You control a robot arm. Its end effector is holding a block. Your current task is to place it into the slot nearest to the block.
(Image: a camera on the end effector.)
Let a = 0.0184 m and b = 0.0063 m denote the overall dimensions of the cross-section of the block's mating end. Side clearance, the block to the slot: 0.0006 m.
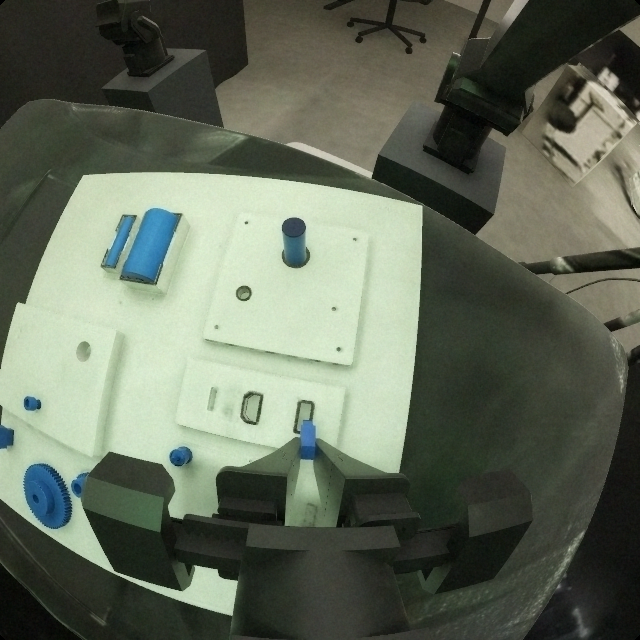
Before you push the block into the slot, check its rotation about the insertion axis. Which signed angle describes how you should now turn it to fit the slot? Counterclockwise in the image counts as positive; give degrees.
-5°

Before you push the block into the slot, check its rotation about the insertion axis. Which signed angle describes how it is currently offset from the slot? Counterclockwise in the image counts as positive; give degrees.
+5°

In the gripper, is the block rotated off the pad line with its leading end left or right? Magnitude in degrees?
0 degrees

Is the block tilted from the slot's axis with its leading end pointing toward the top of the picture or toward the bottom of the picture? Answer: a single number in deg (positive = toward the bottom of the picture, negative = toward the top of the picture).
-23

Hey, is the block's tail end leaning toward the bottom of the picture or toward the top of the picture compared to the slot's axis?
down

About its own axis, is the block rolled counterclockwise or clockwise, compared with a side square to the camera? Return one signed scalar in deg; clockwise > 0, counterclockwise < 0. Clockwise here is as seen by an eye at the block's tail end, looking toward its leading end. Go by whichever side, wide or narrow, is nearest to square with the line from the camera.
7

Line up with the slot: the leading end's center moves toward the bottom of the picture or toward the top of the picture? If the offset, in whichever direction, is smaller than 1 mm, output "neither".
up

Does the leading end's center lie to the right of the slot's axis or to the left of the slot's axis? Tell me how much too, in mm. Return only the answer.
right, 1.7 mm

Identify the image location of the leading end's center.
(306, 432)

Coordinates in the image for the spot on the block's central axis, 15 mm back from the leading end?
(307, 443)

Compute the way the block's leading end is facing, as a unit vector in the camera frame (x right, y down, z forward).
[-0.07, -0.13, 0.99]

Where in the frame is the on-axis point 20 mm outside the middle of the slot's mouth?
(304, 418)

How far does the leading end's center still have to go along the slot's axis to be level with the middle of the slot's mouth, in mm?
Hard to tell when looking along the axis: probably 0 to 19 mm. A side view would help.

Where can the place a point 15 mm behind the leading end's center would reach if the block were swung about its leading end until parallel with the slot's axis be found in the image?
(306, 434)

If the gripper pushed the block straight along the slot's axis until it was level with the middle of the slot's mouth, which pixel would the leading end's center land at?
(306, 431)

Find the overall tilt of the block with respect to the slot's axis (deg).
23 degrees
